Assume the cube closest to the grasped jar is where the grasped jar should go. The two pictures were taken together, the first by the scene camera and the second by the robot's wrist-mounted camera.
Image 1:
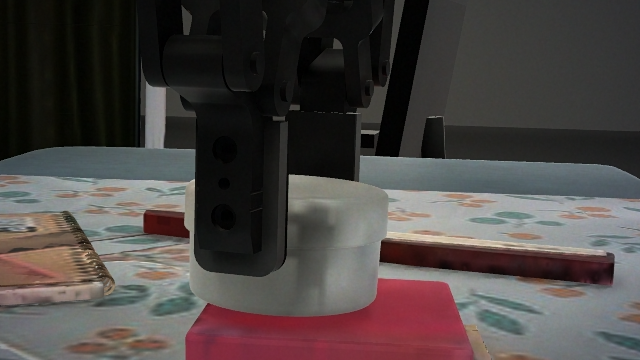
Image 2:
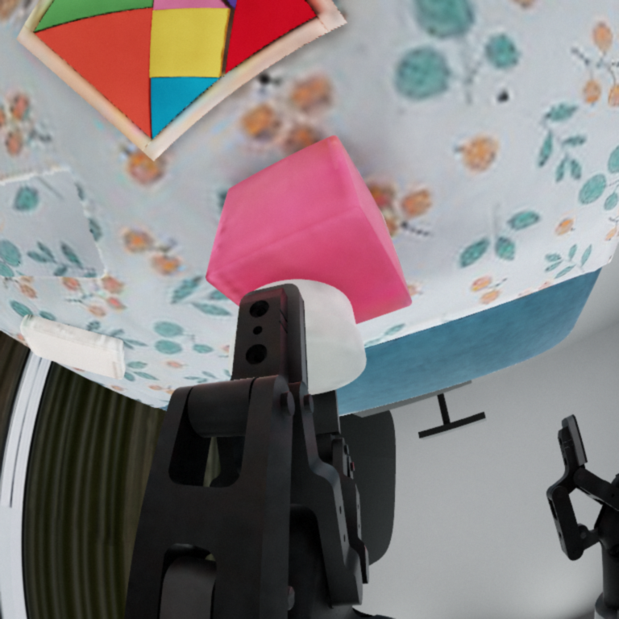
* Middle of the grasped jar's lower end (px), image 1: [282, 293]
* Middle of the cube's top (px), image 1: [334, 304]
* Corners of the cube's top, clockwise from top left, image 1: [229, 269], [459, 280], [473, 349], [178, 334]
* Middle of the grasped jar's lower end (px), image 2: [295, 314]
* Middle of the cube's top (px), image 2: [318, 293]
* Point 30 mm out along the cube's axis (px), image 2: [324, 353]
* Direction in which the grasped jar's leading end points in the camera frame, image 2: [-0.07, -0.79, 0.61]
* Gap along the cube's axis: 3 mm
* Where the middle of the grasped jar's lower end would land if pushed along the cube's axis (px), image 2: [295, 308]
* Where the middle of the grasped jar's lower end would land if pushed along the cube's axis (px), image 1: [282, 305]

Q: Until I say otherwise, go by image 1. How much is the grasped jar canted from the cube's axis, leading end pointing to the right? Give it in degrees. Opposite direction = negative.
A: -1.2

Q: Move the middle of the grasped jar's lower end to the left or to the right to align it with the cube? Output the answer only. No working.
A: Right

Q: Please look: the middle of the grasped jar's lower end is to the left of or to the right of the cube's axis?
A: Left

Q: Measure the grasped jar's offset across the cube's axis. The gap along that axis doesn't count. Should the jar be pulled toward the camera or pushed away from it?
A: pushed

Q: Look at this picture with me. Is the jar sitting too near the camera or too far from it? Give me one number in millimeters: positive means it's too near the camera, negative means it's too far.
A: +3 mm

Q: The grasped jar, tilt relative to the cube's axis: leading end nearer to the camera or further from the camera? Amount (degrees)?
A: 1.1° nearer

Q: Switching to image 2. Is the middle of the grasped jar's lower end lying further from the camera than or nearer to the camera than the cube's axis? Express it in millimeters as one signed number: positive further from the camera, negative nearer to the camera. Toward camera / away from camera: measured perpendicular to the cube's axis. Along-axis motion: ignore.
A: +10

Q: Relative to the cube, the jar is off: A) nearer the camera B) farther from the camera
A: B
